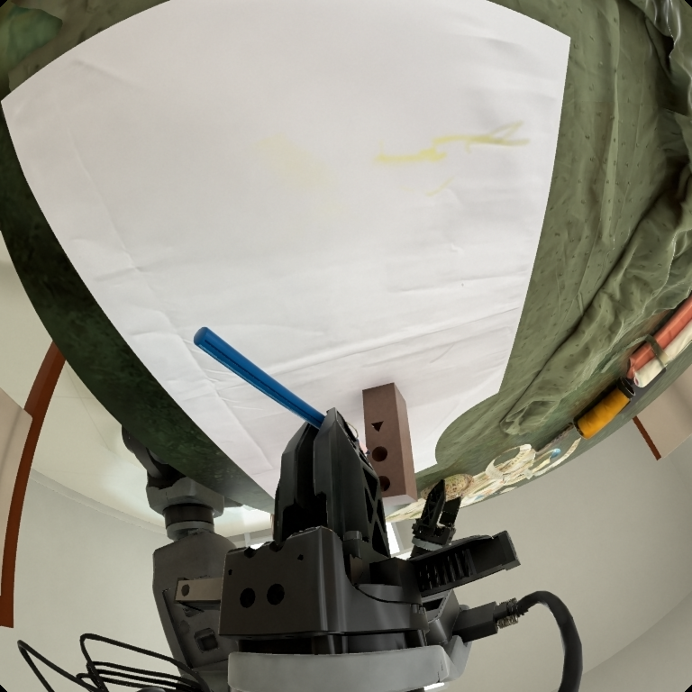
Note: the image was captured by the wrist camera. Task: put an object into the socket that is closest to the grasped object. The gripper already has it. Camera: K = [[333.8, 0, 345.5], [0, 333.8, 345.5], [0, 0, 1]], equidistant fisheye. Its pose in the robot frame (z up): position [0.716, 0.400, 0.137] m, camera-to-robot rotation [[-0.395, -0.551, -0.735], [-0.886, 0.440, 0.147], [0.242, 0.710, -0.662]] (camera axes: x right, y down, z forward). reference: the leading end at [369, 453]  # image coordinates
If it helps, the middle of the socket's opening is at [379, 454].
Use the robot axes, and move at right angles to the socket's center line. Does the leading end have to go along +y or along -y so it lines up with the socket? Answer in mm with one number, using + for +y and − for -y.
-2.9
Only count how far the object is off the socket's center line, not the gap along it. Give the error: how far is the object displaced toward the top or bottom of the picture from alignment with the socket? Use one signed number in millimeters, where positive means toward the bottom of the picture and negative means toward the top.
+3.7 mm
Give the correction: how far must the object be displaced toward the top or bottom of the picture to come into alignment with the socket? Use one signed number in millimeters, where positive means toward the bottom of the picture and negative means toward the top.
-3.7 mm
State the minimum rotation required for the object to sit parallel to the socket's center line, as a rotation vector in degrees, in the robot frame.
[0, 0, -4]
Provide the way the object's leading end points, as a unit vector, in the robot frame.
[-1.00, -0.07, 0.01]
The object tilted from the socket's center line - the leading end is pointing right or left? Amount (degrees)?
Right, 4°
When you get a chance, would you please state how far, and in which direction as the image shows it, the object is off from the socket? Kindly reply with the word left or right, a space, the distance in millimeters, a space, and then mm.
left 2.0 mm
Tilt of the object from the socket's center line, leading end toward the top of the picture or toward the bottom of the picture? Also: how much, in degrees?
Up, 1°
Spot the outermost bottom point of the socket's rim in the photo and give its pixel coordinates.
[379, 461]
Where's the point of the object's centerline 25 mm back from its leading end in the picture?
[350, 441]
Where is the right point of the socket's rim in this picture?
[387, 452]
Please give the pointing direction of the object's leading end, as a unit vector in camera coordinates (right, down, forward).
[0.46, 0.52, 0.72]
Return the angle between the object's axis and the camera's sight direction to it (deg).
29°
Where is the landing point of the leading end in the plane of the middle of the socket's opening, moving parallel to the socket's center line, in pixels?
[376, 459]
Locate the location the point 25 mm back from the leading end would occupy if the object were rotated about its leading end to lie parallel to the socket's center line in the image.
[353, 440]
